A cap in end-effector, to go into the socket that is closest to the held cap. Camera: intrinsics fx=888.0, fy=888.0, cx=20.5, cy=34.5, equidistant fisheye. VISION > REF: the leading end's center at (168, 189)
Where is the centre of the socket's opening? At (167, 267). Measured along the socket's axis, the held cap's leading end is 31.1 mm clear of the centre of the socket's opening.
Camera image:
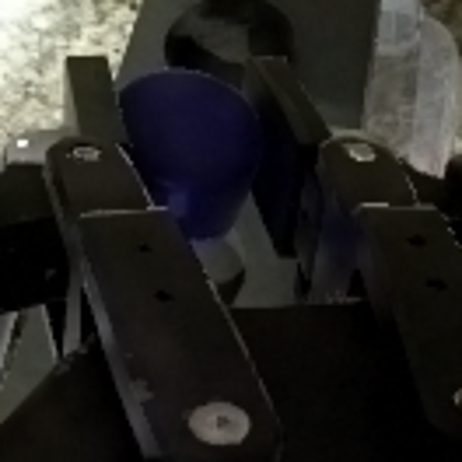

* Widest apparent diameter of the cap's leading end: 151 px
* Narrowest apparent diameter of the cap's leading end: 118 px
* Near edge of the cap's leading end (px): (187, 252)
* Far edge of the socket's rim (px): (150, 204)
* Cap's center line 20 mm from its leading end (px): (187, 120)
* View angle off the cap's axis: 39 degrees
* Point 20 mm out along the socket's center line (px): (154, 223)
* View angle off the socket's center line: 28 degrees
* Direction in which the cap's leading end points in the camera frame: [-0.04, 0.73, 0.68]
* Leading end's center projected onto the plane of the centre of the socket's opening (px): (187, 262)
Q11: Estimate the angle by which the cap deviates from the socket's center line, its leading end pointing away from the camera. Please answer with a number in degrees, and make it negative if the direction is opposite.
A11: -2
